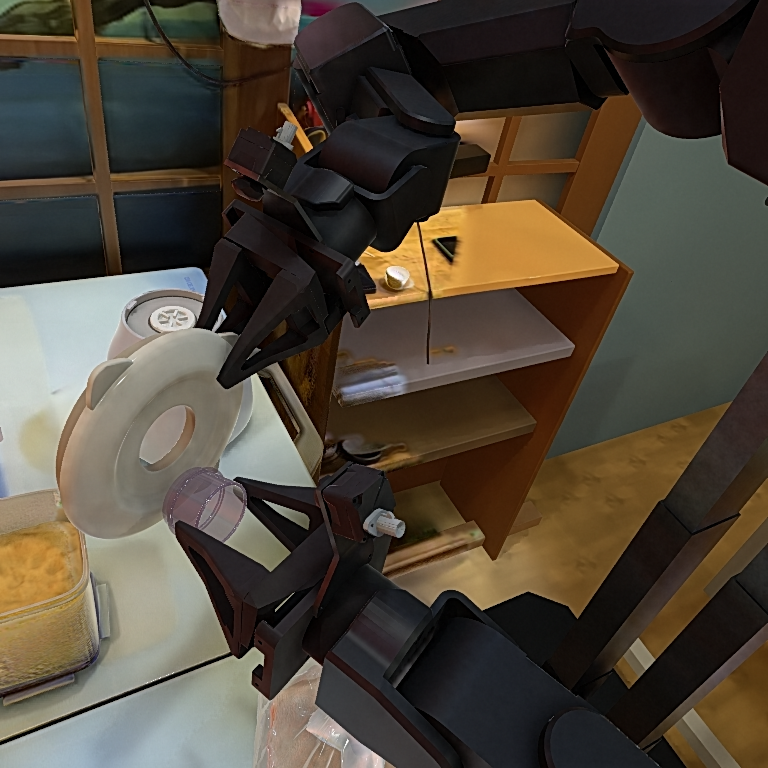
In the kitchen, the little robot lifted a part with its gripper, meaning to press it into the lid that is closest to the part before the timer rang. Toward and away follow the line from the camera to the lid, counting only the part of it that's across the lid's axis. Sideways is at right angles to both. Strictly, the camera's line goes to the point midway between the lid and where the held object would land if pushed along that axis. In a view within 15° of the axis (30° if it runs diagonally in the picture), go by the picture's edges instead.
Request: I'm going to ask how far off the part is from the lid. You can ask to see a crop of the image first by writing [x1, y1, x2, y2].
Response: [0, 230, 390, 620]
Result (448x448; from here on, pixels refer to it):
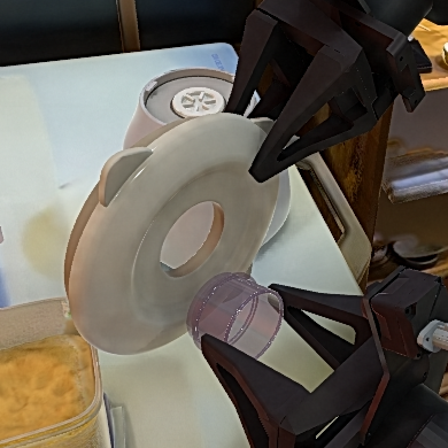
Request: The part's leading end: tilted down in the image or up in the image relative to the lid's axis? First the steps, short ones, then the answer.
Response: Leading end at [215, 307]
20 mm back along its center line: [242, 321]
If it were straight, that would be at [243, 325]
The difference has a component of 2.6 px up in the image
At about 1.97 px/mm, that's 2.6 / 1.97 = 1.3 mm
Its back end leans asin(1.3 / 20) = 4° that way, so its leading end points down in the image
Answer: down
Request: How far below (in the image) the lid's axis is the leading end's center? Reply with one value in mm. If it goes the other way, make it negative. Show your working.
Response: Leading end at [215, 307], lid at [202, 244]
Gap along the axis ≈ 13.1 mm
Pushed straight in, it lands at [198, 295]
Its miss has a component of 45.5 px down in the image
Scale that way ≈ 1.95 px/mm
Offset = 45.5 / 1.95 = 23.3 mm
Answer: 23.3
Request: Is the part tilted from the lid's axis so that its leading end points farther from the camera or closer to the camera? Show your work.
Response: If it were straight, the part would be seen about 61° from end-on
It's seen about 53° from end-on
Its back end leans 61 - 53 = 8° closer to the camera, so its leading end points farther from the camera
Answer: farther
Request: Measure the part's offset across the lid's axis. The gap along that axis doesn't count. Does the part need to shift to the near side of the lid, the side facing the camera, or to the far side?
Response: near
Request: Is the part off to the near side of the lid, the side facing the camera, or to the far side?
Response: far
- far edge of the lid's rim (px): [237, 269]
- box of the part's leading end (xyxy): [186, 272, 243, 341]
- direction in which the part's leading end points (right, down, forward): [-0.85, -0.31, 0.44]
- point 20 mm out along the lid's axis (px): [231, 262]
